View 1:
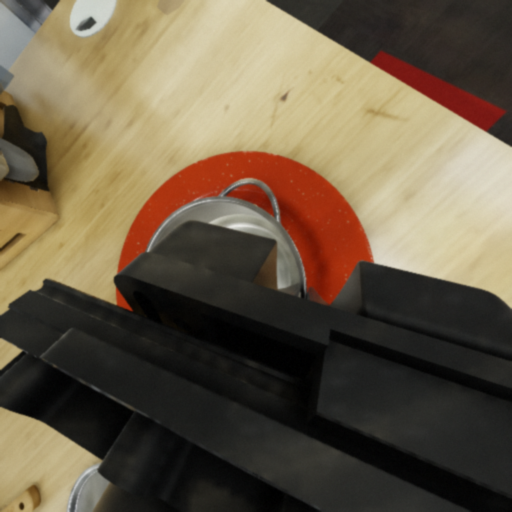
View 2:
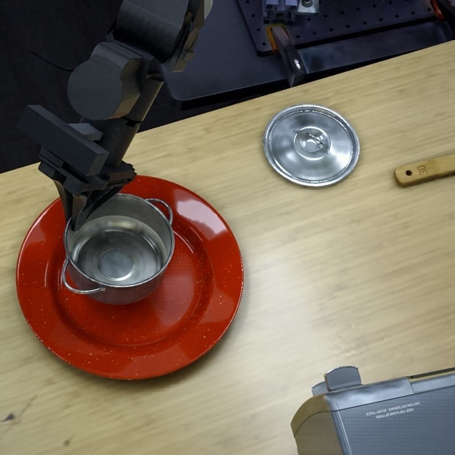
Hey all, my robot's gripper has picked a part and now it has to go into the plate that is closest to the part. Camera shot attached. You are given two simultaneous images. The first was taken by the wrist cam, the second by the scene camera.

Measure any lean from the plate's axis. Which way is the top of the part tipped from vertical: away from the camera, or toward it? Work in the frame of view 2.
away

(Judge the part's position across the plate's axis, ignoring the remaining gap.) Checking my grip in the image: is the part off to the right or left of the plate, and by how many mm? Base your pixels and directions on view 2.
Left, 16 mm

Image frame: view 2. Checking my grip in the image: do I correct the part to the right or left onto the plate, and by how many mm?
Right, 16 mm

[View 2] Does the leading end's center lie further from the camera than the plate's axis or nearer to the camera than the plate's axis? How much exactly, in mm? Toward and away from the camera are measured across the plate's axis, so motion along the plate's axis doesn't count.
6 mm further

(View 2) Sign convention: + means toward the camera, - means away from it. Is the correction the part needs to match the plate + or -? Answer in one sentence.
The correction is +.

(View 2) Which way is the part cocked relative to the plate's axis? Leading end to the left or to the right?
Left

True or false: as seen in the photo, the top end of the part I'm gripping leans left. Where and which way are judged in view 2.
False

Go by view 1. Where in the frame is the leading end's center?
(241, 279)

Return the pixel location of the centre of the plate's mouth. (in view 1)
(226, 280)

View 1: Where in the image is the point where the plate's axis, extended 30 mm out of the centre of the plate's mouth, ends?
(211, 281)

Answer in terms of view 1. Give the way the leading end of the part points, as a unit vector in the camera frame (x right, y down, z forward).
[0.29, 0.01, 0.96]

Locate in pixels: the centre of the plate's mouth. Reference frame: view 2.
(130, 271)

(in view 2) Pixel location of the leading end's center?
(116, 264)

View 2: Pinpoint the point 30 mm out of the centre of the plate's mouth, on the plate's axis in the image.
(130, 259)

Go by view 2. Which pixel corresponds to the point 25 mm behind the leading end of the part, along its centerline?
(117, 253)

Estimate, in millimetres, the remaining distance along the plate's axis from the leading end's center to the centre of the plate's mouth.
5 mm

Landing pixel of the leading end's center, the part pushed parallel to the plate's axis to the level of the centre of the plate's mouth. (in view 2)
(116, 266)

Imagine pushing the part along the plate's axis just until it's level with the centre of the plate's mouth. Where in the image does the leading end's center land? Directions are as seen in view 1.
(243, 279)

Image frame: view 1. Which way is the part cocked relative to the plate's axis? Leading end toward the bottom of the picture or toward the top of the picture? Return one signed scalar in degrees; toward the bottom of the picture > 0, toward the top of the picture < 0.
-5.8

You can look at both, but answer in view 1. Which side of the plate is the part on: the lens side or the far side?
the lens side

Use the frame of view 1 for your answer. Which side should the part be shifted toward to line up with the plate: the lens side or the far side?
the far side
